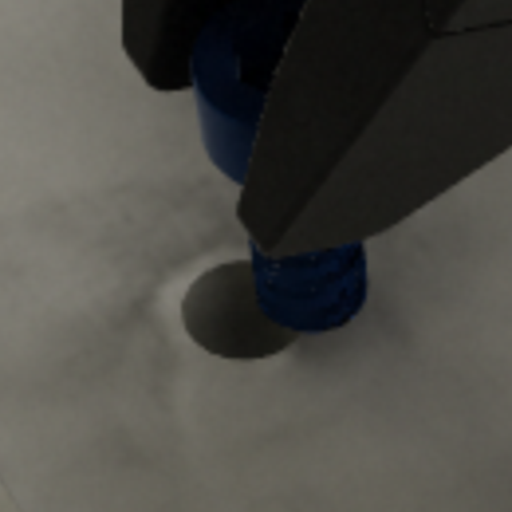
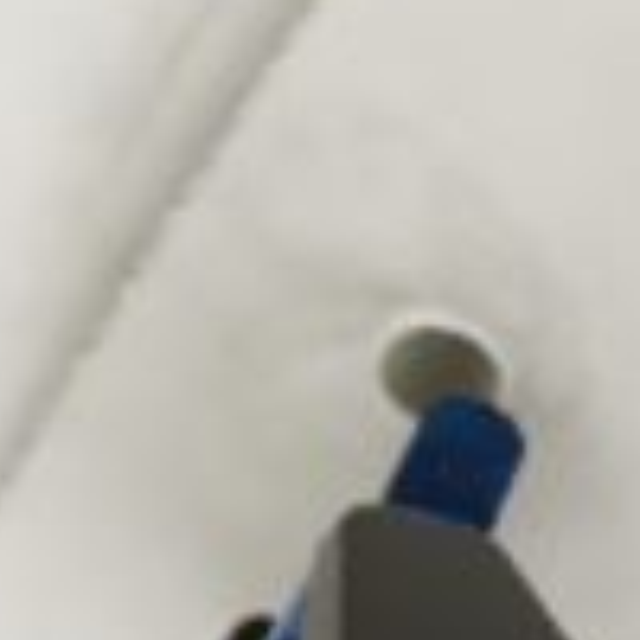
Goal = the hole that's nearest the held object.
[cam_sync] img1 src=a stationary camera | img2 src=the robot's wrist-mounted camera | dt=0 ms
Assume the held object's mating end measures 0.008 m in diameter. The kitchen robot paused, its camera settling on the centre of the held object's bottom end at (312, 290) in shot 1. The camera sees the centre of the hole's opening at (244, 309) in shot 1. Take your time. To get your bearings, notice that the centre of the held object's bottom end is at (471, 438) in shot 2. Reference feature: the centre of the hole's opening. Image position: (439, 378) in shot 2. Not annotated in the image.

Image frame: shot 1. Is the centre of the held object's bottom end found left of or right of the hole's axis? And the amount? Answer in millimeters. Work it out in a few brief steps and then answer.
Leading end at (312, 290), hole at (244, 309)
Gap along the axis ≈ 1.4 mm
Pushed straight in, it lands at (312, 303)
Its miss has a component of 67.7 px right
Scale that way ≈ 13.97 px/mm
Offset = 67.7 / 13.97 = 4.8 mm
Final answer: 4.8 mm right

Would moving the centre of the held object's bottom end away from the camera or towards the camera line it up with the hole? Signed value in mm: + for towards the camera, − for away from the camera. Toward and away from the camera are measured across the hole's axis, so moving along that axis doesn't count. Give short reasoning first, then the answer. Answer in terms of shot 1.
Shot 1: leading end at (312, 290), hole at (244, 309)
Shot 2: leading end at (471, 438), hole at (439, 378)
Let g be the gap along the axis, d the offset away from shot 1's camera, and s the offset to the right in shot 1
s ≈ 4.8 mm
In shot 1 it looks 1.2 mm out along the axis: 0.62 g + 0.78 d - 0.01 s = 1.2
In shot 2 it looks 3.4 mm out along the axis: 0.64 g - 0.52 d + 0.56 s = 3.4
Solving: g = 1.5 mm, d = 0.4 mm
Final answer: +0.4
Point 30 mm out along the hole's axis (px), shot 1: (240, 30)
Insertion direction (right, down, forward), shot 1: [0.07, 0.59, 0.81]
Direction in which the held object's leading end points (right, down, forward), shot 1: [0.14, 0.53, 0.84]
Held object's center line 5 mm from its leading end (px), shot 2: (452, 480)
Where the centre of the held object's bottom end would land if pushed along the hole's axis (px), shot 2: (475, 425)
